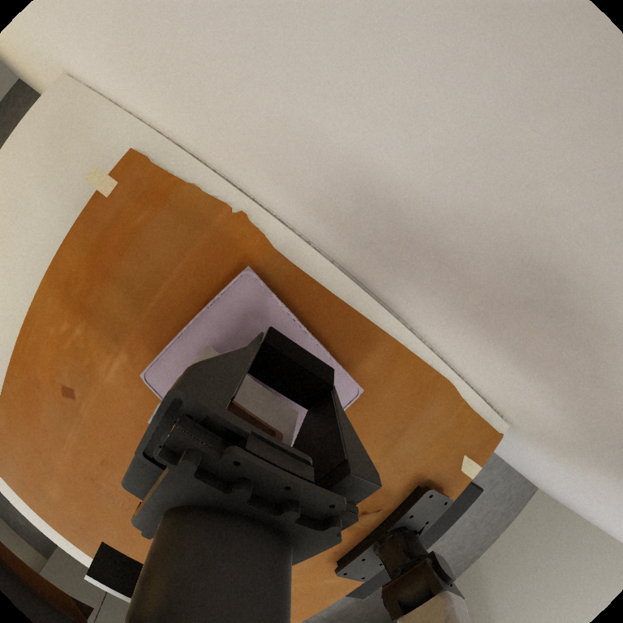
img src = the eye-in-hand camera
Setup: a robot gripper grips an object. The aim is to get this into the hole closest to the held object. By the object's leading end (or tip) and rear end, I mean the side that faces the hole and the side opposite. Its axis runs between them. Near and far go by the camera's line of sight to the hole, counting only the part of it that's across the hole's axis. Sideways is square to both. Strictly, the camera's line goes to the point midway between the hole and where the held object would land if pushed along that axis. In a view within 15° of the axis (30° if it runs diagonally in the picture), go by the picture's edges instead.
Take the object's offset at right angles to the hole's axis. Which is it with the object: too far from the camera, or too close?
Too far from the camera, 24 mm.

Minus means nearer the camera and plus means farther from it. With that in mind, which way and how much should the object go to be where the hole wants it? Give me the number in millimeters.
-24 mm

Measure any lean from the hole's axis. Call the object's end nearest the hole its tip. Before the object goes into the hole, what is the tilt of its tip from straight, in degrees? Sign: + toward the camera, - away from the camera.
-3.2°

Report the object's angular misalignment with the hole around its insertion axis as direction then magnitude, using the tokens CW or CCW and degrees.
CCW 4.2
